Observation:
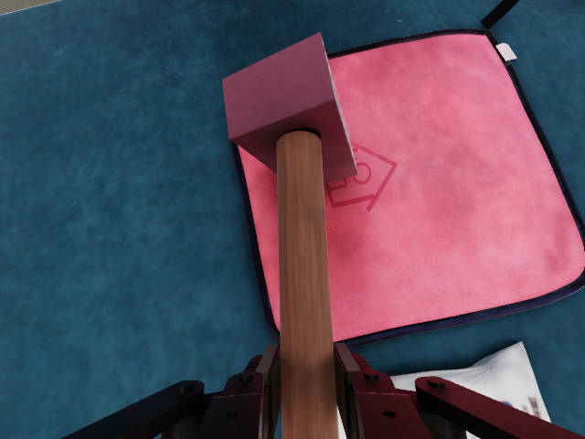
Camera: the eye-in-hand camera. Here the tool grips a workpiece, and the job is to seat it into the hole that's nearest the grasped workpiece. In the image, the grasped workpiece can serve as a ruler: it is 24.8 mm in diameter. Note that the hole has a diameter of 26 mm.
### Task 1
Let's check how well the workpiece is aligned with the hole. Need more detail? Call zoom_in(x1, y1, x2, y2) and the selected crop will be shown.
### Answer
zoom_in(140, 40, 400, 300)
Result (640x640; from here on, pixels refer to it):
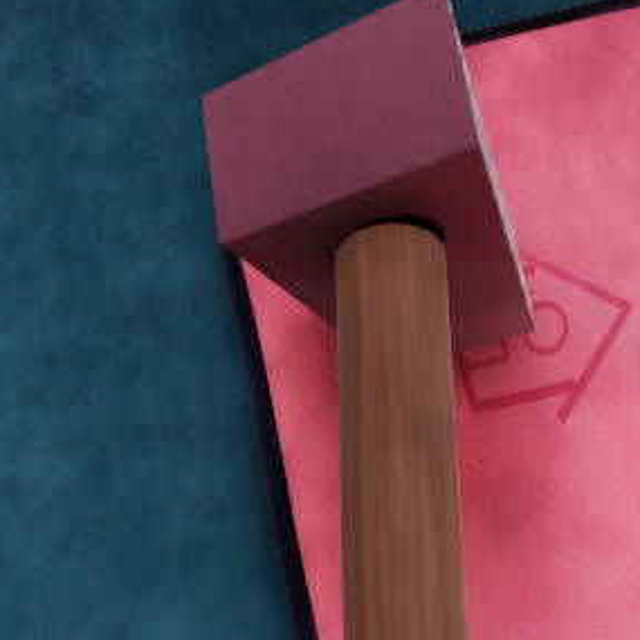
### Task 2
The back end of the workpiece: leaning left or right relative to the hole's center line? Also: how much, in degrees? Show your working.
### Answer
Leading end at (390, 248)
50 mm back along its center line: (398, 466)
If it were straight, that would be at (428, 463)
The difference has a component of 30.1 px left
At about 4.74 px/mm, that's 30.1 / 4.74 = 6.4 mm
Its back end leans asin(6.4 / 50) = 7° that way, so its leading end points right
Final answer: Left, 7°
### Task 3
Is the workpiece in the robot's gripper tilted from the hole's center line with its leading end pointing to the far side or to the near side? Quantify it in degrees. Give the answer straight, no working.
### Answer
Far side, 1°
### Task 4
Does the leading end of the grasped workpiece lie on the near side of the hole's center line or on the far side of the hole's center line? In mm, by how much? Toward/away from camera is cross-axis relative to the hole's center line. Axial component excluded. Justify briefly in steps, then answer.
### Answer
Leading end at (390, 248), hole at (390, 247)
Gap along the axis ≈ 2.3 mm
Pushed straight in, it lands at (388, 239)
Its miss has a component of 8.1 px to the near side
Scale that way ≈ 2.22 px/mm
Offset = 8.1 / 2.22 = 3.6 mm
Final answer: Near side, 3.6 mm
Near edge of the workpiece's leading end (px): (384, 219)
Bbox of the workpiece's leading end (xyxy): [337, 218, 442, 274]
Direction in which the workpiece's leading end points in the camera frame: [-0.03, -0.98, 0.20]
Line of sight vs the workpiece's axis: 60°
